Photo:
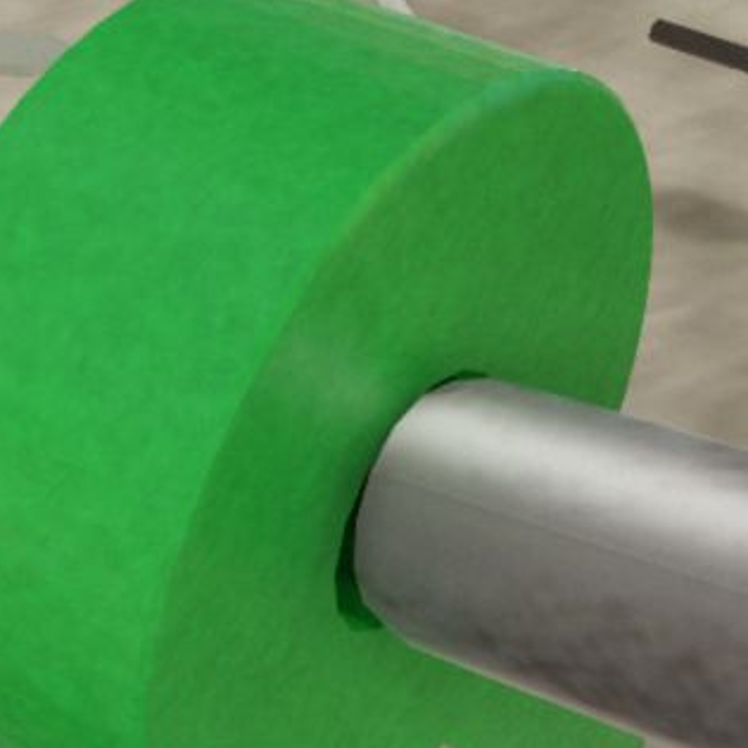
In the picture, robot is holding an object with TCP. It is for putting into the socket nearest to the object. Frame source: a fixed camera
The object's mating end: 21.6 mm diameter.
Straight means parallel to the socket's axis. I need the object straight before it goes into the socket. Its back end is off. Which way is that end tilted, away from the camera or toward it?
Toward the camera.

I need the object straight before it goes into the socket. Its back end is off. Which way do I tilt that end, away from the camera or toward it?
Away from the camera.

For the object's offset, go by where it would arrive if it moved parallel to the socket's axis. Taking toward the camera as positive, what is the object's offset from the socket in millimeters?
4.4 mm

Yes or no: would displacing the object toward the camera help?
No

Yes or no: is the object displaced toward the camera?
Yes

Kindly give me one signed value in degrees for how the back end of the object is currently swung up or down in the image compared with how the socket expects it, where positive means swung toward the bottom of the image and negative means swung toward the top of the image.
-6°

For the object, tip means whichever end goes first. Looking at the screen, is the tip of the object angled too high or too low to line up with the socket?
Too low

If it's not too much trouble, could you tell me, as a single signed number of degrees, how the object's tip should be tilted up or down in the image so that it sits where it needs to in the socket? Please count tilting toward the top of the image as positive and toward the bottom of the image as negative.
+6°
